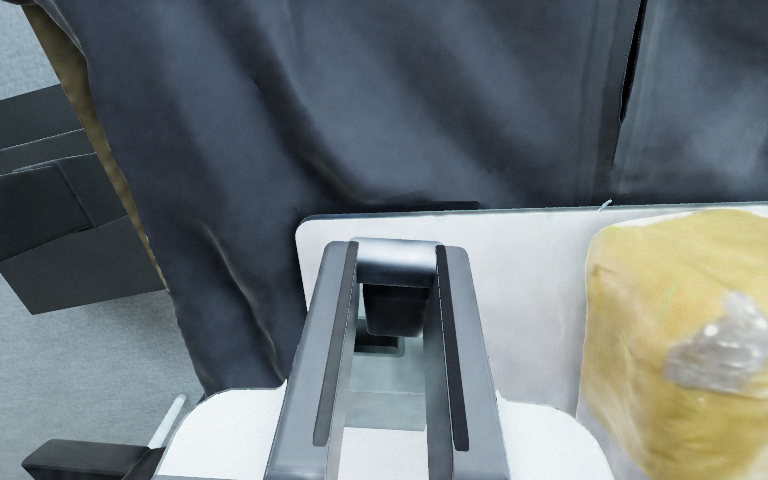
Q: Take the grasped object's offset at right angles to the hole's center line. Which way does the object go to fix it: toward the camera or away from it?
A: Away from the camera, 4.0 mm.
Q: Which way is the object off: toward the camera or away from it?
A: Toward the camera, 4.0 mm.
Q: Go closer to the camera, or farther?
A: Farther.
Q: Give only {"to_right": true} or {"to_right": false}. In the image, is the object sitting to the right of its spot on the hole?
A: {"to_right": true}
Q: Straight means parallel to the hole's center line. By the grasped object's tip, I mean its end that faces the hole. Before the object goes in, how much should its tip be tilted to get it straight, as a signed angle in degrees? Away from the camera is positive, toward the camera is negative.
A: -1.9°
